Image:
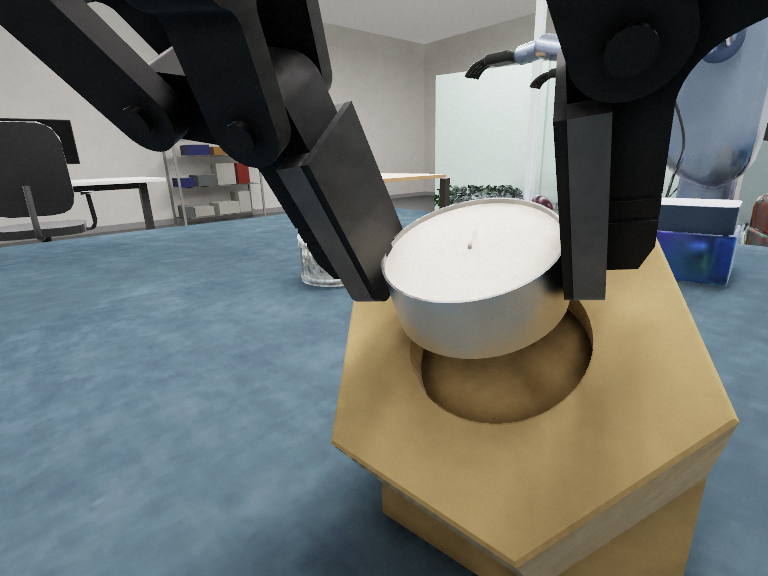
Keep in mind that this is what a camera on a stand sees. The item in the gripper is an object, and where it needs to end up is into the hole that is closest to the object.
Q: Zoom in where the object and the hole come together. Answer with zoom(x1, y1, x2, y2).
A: zoom(310, 170, 660, 520)
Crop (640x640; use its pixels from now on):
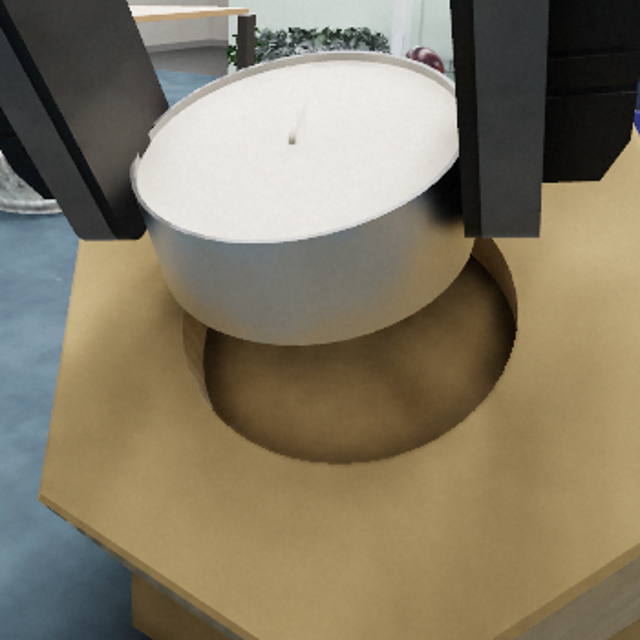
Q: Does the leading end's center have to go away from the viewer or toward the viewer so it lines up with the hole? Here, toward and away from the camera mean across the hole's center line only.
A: toward
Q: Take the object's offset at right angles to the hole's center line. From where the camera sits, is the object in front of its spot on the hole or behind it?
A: behind
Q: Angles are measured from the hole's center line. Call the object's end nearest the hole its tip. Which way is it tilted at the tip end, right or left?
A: left
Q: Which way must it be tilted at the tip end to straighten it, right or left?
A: right
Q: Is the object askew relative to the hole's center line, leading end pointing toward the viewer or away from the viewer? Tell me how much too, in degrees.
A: 12.0° toward
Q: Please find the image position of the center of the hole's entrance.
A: (336, 305)
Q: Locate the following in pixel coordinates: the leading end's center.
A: (310, 233)
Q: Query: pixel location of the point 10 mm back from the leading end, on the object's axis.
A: (296, 168)
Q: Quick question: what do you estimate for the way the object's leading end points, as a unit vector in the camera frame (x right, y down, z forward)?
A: [0.29, 0.77, 0.57]
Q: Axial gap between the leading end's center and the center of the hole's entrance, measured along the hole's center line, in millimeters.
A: 6.5 mm
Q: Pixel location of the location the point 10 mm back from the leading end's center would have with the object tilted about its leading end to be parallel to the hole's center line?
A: (292, 182)
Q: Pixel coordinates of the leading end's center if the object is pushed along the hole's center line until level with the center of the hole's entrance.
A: (320, 262)
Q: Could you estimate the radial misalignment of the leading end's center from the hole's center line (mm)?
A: 7.0
